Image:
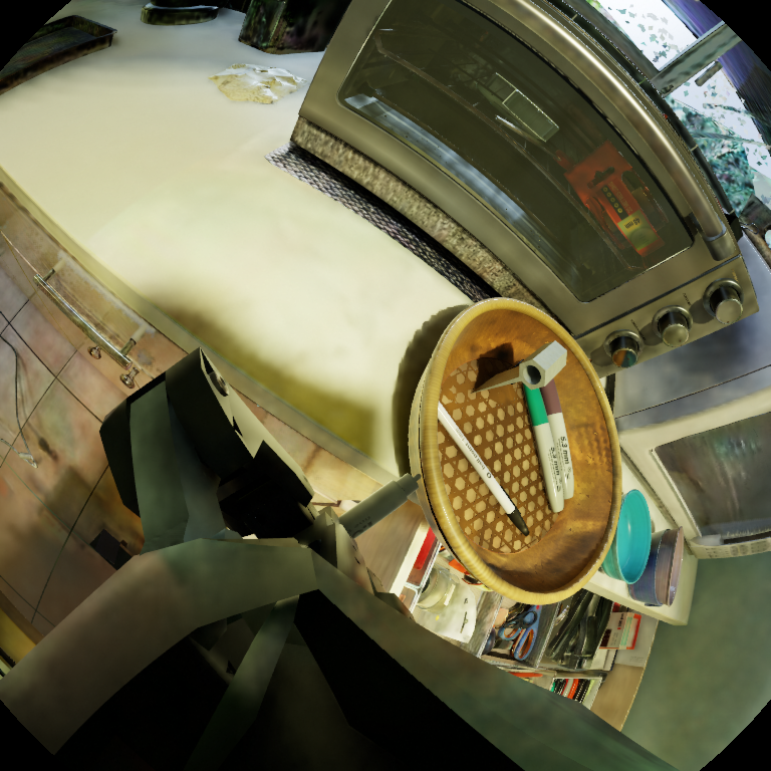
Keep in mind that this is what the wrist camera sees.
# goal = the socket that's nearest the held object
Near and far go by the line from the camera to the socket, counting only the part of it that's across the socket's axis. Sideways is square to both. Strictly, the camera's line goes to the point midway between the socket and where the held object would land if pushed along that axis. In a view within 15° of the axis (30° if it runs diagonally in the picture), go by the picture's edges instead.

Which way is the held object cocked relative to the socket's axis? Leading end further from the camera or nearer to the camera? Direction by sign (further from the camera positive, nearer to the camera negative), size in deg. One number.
-8.4
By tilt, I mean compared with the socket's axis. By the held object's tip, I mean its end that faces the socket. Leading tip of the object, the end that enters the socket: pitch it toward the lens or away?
Away
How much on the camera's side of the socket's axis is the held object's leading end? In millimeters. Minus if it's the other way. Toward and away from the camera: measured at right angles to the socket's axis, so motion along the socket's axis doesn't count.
2
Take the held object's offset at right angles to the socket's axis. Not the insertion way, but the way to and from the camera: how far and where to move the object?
2 mm farther from the camera
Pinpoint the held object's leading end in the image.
(420, 474)
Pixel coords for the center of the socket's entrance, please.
(532, 375)
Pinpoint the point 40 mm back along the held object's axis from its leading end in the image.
(351, 523)
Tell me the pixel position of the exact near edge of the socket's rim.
(538, 369)
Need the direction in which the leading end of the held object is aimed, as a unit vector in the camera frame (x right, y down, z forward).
[0.79, -0.45, 0.41]
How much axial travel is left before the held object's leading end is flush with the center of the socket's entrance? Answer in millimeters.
120 mm
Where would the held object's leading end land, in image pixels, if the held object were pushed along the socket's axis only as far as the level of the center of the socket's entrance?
(536, 377)
